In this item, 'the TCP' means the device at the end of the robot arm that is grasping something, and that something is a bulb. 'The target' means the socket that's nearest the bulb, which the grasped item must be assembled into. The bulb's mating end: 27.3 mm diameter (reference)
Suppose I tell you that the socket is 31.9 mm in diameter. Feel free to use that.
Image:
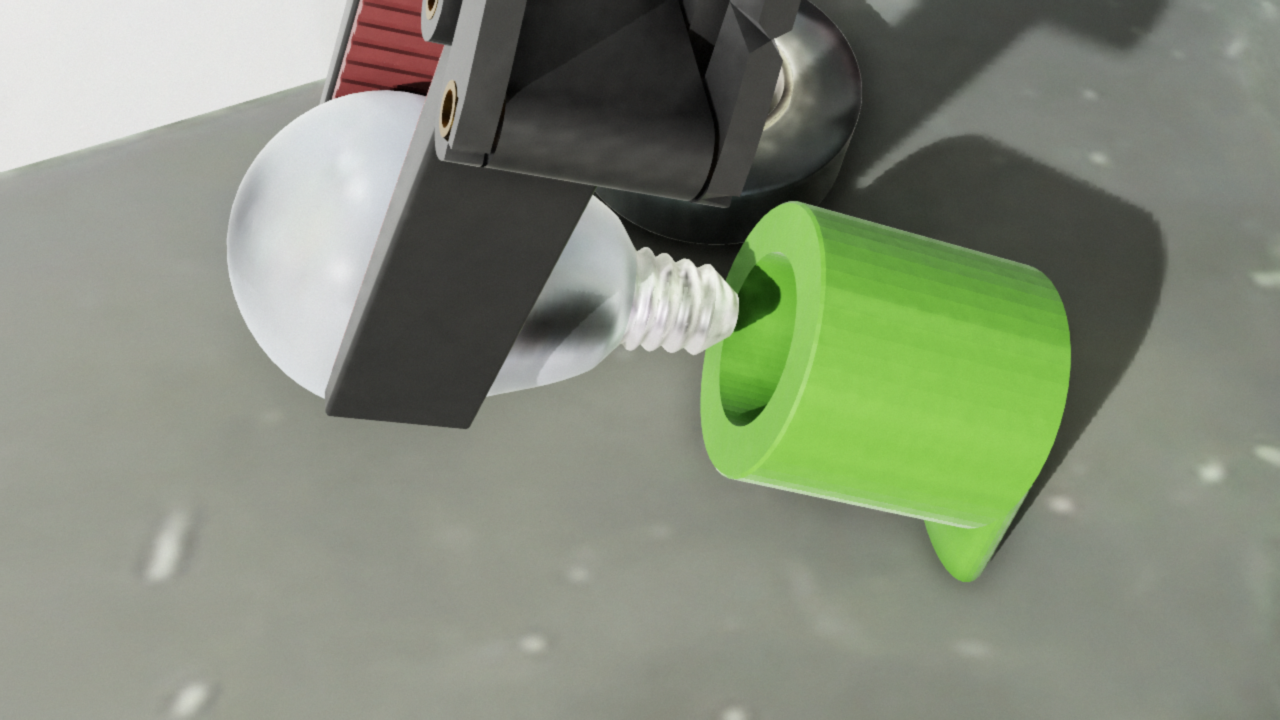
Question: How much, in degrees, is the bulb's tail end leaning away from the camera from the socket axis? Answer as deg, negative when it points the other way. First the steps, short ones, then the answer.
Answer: Leading end at [737, 315]
50 mm back along its center line: [458, 265]
If it were straight, that would be at [464, 248]
The difference has a component of 2.8 px further from the camera
At about 0.99 px/mm, that's 2.8 / 0.99 = 2.8 mm
Its tail end leans asin(2.8 / 50) = 3° that way, so its leading end points nearer to the camera
So: 3

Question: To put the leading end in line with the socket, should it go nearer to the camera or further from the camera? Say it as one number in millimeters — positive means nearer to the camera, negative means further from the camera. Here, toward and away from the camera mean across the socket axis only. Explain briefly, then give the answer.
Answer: Leading end at [737, 315], socket at [756, 338]
Gap along the axis ≈ 3.4 mm
Pushed straight in, it lands at [754, 320]
Its miss has a component of 6.1 px further from the camera
Scale that way ≈ 2.07 px/mm
Offset = 6.1 / 2.07 = 2.9 mm
So: 2.9

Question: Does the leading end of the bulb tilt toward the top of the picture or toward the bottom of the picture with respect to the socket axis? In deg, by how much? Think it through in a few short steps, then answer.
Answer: Leading end at [737, 315]
50 mm back along its center line: [458, 265]
If it were straight, that would be at [464, 248]
The difference has a component of 18.3 px toward the bottom of the picture
At about 5.97 px/mm, that's 18.3 / 5.97 = 3.1 mm
Its tail end leans asin(3.1 / 50) = 4° that way, so its leading end points toward the top of the picture
So: Up, 4 degrees
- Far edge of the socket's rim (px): [725, 330]
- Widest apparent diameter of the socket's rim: 179 px
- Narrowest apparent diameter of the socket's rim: 66 px
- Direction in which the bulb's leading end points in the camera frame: [0.96, 0.16, 0.24]
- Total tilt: 5 degrees
